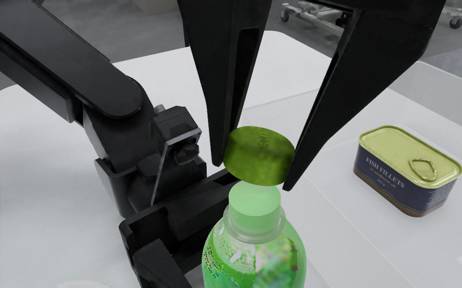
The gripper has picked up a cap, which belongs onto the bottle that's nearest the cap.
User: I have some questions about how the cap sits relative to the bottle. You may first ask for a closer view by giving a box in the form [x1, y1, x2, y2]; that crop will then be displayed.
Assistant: [210, 100, 350, 240]
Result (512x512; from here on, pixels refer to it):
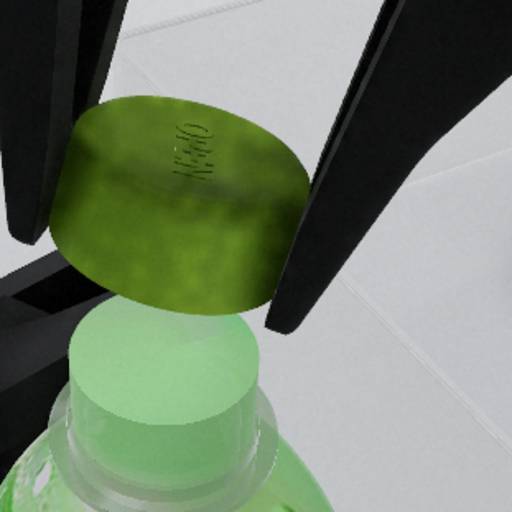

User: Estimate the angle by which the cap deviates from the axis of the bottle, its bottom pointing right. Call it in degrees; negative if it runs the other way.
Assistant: -13

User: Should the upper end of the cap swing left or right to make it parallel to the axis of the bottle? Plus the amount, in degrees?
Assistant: 13 degrees left

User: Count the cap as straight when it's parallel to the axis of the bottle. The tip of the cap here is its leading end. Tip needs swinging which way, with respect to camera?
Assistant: Away from the camera.
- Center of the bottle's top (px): [163, 351]
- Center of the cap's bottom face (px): [167, 243]
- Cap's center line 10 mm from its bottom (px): [186, 174]
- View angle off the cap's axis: 60 degrees
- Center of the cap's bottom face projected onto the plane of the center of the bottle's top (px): [164, 353]
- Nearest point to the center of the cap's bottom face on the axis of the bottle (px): [166, 241]
